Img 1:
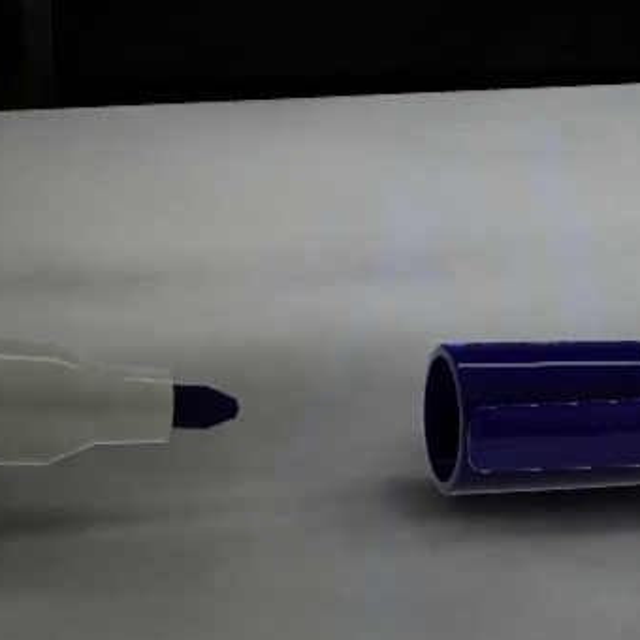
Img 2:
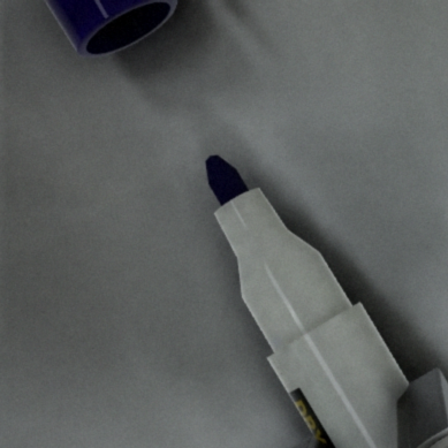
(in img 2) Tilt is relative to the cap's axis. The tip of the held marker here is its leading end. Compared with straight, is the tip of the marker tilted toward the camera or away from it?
The tip is tilted 3° away from the camera.

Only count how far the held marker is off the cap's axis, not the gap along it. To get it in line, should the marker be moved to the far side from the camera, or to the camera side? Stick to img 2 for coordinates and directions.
To the far side from the camera, 2.1 mm.
